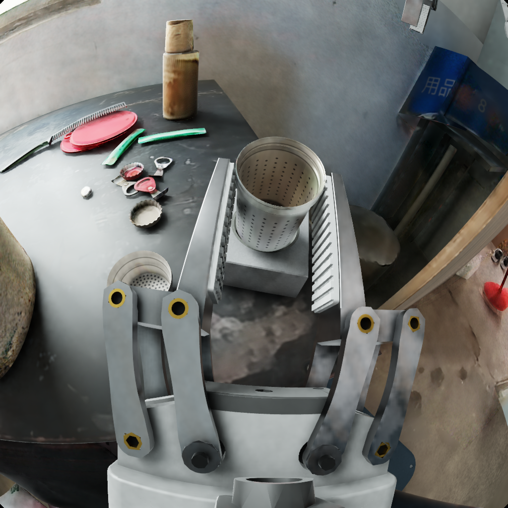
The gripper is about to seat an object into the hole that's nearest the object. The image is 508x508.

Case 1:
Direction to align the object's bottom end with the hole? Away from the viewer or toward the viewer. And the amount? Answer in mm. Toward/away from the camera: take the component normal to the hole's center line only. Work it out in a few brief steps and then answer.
Lower end at (265, 224), hole at (266, 224)
Gap along the axis ≈ 8.3 mm
Pushed straight in, it lands at (263, 233)
Its miss has a component of 9.0 px toward the viewer
Scale that way ≈ 1.18 px/mm
Offset = 9.0 / 1.18 = 7.6 mm
Final answer: away, 7.6 mm
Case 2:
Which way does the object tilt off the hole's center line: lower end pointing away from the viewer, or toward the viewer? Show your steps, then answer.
If it were straight, the object would be seen about 43° from end-on
It's seen about 27° from end-on
Its top leans 43 - 27 = 16° toward the viewer, so its lower end points away from the viewer
Final answer: away
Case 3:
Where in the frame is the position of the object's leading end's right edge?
(294, 231)
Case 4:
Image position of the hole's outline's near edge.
(260, 249)
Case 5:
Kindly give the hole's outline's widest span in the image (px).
64 px
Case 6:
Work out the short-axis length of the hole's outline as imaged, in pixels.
47 px
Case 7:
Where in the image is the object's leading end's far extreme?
(271, 200)
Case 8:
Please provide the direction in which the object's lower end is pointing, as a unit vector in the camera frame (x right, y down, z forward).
[-0.08, 0.32, 0.94]
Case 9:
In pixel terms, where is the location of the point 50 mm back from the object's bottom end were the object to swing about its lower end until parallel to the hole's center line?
(281, 152)
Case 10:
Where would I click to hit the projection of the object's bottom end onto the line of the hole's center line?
(268, 215)
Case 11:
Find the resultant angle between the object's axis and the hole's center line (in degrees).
16°
